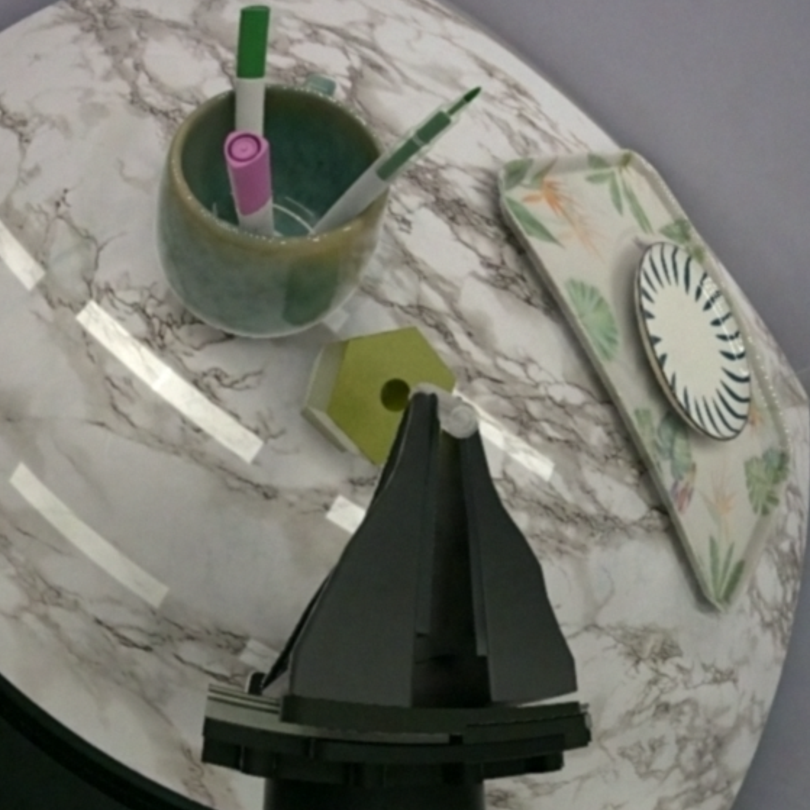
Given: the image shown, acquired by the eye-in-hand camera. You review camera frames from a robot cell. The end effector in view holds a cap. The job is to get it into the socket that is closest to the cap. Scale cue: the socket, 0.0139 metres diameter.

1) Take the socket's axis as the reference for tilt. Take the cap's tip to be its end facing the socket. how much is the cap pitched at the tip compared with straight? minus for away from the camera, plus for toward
-13°
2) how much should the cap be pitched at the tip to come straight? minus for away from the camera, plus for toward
+13°
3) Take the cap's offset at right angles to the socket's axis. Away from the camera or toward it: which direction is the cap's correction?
Away from the camera.
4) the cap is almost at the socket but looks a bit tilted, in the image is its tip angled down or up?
its tip is angled up.
